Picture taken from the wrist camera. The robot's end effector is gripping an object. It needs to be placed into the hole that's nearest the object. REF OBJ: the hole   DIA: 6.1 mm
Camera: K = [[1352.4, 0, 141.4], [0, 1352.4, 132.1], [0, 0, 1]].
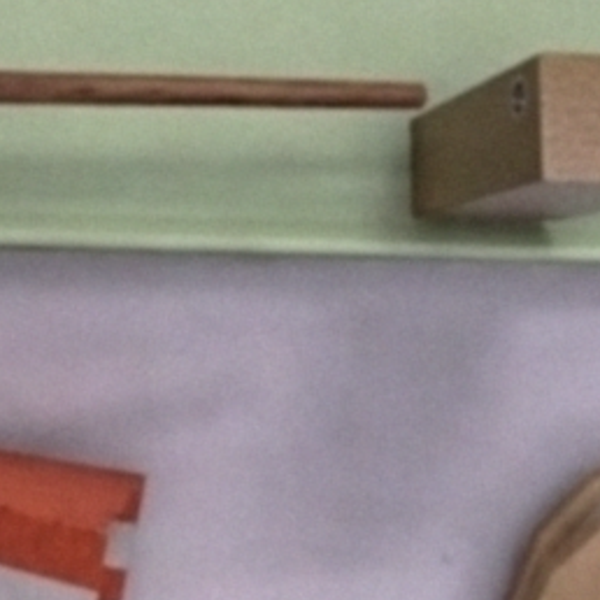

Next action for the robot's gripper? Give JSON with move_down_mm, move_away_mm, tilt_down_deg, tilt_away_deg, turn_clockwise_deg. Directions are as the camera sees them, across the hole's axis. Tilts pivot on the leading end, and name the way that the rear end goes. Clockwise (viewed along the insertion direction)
{"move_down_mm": -0.4, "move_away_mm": -8.2, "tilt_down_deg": -1, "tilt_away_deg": 11, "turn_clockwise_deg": 0}
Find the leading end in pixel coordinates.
(422, 96)
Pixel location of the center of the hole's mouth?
(518, 97)
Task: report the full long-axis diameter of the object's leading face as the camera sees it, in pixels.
28
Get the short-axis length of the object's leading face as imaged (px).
14
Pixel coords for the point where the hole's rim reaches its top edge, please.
(518, 80)
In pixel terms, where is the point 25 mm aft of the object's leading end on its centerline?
(296, 93)
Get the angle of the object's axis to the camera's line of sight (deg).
60.6
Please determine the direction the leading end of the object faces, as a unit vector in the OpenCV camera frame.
[0.95, 0.01, 0.30]
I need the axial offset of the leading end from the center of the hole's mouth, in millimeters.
14.7
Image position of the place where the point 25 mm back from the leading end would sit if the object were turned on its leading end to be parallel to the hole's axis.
(287, 91)
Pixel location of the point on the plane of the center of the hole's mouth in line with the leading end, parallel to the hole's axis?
(500, 98)
